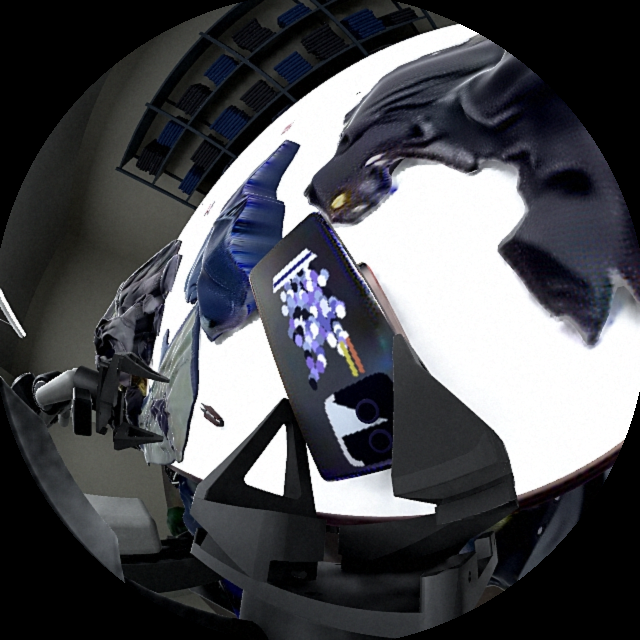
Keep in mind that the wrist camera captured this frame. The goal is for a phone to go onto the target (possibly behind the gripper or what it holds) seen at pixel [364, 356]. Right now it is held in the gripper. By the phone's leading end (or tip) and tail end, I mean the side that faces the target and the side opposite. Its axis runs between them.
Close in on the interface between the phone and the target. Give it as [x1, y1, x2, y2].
[120, 160, 510, 550]
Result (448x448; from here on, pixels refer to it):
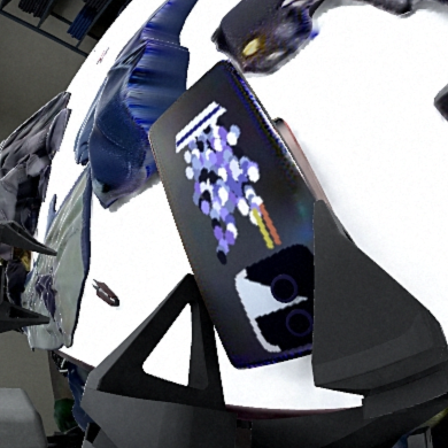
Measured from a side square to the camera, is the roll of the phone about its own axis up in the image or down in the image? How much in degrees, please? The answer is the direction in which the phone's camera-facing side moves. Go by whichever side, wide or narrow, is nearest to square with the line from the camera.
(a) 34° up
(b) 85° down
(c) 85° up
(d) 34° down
a
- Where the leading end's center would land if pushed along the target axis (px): [282, 221]
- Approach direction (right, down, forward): [0.62, 0.28, 0.73]
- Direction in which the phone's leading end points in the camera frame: [0.56, 0.13, 0.82]
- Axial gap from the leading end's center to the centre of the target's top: 49.2 mm
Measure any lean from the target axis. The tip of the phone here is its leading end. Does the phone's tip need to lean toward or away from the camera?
It needs to lean toward the camera.
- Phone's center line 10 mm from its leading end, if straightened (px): [226, 201]
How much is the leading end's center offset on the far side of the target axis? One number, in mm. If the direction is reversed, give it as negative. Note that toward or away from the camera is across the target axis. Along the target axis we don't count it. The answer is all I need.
-0.1
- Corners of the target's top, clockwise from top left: [215, 161], [279, 113], [377, 322], [274, 354]
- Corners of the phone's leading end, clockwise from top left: [155, 133], [233, 60], [379, 323], [242, 365]
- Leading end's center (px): [238, 206]
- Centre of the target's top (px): [281, 225]
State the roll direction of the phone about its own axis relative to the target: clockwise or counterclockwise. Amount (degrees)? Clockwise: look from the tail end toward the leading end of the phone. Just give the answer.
1° counterclockwise
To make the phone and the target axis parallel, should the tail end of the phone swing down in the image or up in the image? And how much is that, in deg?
7° up
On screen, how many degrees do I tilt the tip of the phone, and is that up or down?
7°, down
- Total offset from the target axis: 3.2 mm
